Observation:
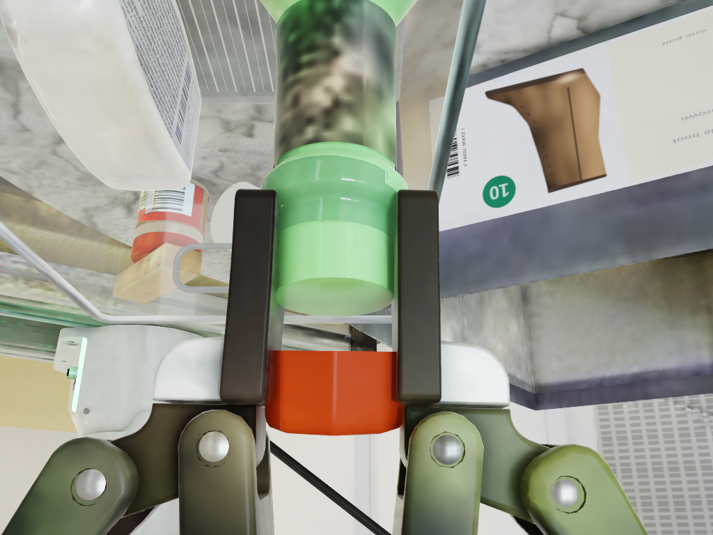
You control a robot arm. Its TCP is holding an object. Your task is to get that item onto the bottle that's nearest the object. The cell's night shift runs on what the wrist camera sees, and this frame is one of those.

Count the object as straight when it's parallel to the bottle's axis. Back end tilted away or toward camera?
away
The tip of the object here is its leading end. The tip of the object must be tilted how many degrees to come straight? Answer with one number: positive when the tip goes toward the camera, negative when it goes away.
-15°
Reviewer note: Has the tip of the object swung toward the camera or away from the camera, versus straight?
The tip has swung 15° toward the camera.
